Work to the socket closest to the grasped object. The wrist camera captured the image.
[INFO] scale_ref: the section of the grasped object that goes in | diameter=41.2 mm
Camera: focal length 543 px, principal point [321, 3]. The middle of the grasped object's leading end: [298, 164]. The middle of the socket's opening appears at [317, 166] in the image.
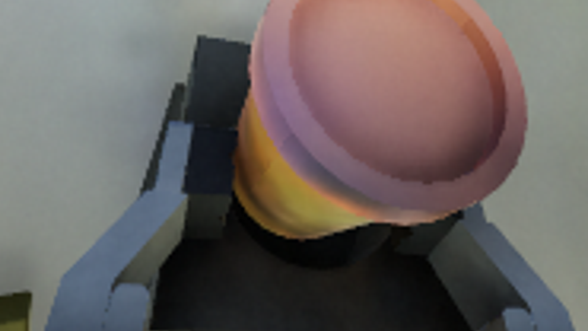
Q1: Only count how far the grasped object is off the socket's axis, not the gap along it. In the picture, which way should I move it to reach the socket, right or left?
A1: right
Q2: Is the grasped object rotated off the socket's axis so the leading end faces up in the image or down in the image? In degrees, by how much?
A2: Up, 1°
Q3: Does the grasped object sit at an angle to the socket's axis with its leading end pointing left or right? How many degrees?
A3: Left, 3°
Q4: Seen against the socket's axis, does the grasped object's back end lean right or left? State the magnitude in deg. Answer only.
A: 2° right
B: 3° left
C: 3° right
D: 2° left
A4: C
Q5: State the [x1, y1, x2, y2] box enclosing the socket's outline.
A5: [223, 82, 404, 268]
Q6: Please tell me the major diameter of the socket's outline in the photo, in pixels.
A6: 194 px
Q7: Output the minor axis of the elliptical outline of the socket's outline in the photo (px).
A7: 174 px
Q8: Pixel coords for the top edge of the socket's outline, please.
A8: [317, 83]
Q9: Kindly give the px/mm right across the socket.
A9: 3.9
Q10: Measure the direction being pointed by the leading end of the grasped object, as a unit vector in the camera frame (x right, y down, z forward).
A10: [-0.35, 0.55, 0.76]
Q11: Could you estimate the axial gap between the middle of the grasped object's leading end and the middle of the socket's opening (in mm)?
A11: 1.3 mm
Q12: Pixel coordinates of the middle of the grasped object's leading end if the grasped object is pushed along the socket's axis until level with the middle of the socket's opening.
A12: [297, 165]
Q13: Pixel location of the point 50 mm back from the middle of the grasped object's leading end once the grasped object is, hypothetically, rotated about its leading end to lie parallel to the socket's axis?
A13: [374, 62]
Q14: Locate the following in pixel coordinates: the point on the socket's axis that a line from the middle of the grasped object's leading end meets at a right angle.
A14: [318, 164]
